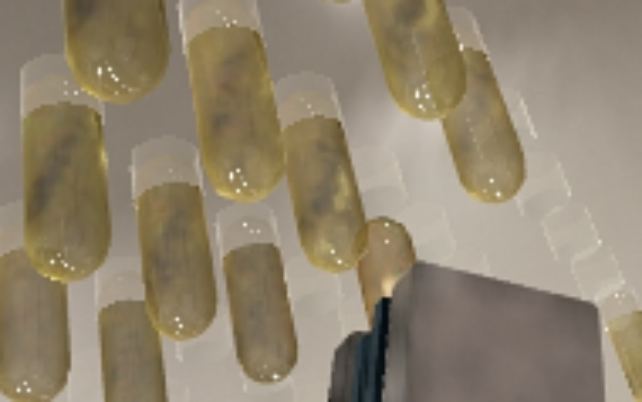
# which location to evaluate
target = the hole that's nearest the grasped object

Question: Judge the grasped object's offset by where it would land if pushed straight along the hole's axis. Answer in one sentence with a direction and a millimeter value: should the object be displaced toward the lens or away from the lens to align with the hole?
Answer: It should be displaced 4 mm away from the lens.
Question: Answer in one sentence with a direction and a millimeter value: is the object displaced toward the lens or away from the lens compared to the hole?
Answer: It is displaced 4 mm toward the lens.
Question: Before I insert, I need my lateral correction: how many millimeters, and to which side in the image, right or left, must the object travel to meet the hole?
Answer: 1 mm, right
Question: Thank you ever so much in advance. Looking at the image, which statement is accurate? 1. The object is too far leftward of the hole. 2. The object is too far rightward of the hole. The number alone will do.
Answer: 1
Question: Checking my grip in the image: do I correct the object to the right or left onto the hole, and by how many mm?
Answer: Right, 1 mm
